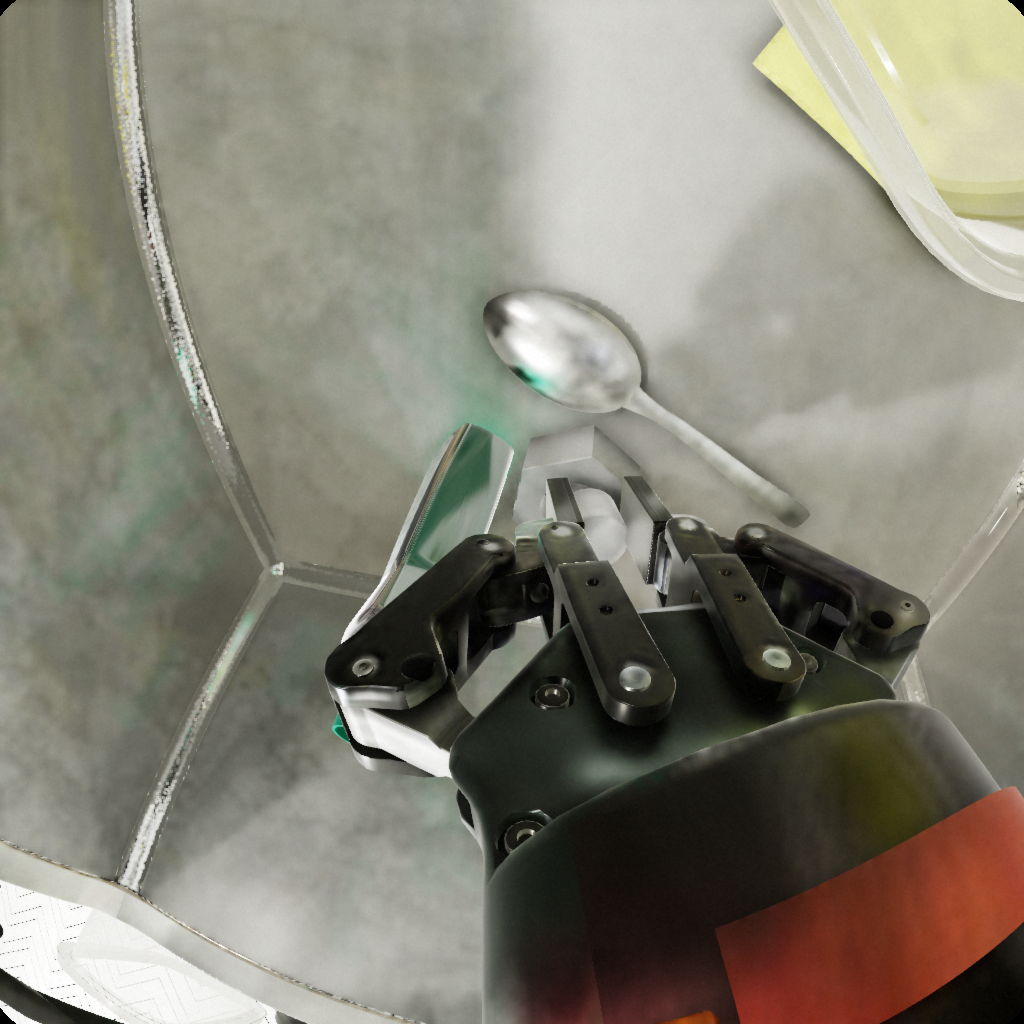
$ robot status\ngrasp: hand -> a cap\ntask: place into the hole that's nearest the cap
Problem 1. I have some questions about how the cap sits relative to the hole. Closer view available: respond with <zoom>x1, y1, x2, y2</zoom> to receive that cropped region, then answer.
<zoom>490, 430, 650, 590</zoom>
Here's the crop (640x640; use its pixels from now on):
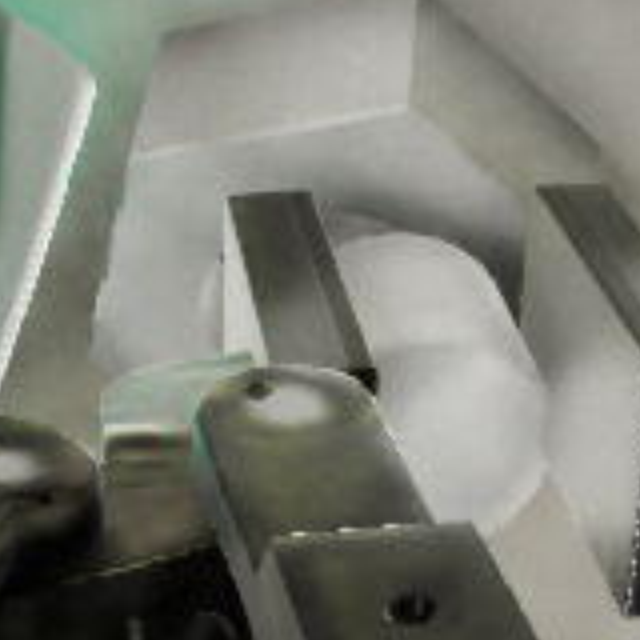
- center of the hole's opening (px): (335, 318)
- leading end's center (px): (383, 342)
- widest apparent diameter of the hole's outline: 270 px
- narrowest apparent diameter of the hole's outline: 199 px
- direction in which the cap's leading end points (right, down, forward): [-0.09, -0.53, 0.85]
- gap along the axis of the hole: 4.4 mm
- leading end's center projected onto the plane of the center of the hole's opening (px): (386, 311)
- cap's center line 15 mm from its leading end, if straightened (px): (371, 460)

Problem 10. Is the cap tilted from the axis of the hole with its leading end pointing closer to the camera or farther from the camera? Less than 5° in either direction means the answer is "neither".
farther

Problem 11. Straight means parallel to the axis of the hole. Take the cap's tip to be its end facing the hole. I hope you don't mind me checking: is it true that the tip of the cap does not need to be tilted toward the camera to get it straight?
No

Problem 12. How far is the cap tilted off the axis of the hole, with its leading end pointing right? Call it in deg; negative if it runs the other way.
-15

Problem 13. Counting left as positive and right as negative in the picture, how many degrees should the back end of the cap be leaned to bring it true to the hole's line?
15°

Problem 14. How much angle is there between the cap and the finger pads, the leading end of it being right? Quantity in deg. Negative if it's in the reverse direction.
-2

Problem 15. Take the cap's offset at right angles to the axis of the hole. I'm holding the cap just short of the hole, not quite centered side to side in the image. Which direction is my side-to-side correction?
Leftward.

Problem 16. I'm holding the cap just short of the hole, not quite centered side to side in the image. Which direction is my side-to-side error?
Rightward.
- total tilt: 19°
